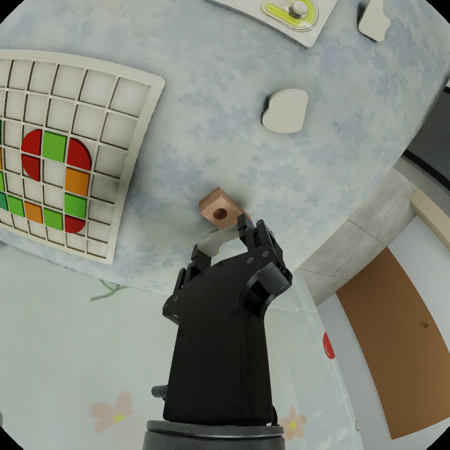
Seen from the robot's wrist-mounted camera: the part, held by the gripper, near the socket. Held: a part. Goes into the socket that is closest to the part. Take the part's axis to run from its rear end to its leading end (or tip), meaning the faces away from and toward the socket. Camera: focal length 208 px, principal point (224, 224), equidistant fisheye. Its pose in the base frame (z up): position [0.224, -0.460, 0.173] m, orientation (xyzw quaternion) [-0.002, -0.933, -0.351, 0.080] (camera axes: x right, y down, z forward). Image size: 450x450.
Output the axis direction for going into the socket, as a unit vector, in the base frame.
[0.00, 0.00, -1.00]

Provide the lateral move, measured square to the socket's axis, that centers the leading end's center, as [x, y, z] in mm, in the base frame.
[-7.8, -4.3, 0.0]

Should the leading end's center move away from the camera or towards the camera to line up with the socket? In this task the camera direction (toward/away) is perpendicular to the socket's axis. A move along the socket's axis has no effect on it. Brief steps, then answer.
Leading end at (213, 229), socket at (220, 214)
Gap along the axis ≈ 16.3 mm
Pushed straight in, it lands at (212, 218)
Its miss has a component of 2.3 px away from the camera
Scale that way ≈ 0.81 px/mm
Offset = 2.3 / 0.81 = 2.8 mm
So: Towards

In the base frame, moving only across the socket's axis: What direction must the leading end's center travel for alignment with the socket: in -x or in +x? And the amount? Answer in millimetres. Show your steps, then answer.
Move right ≈ 8.5 mm, along [-0.99, -0.17, 0.00]
Move away from the camera ≈ -2.9 mm, along [-0.17, 0.99, 0.00]
x: 8.5 × -0.99 + -2.9 × -0.17 = -7.9 mm
So: -x, 7.9 mm
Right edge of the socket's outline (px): (227, 212)
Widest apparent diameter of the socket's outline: 15 px
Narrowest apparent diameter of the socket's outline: 11 px
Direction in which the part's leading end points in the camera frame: [-0.16, -0.66, 0.73]
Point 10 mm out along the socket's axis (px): (221, 220)
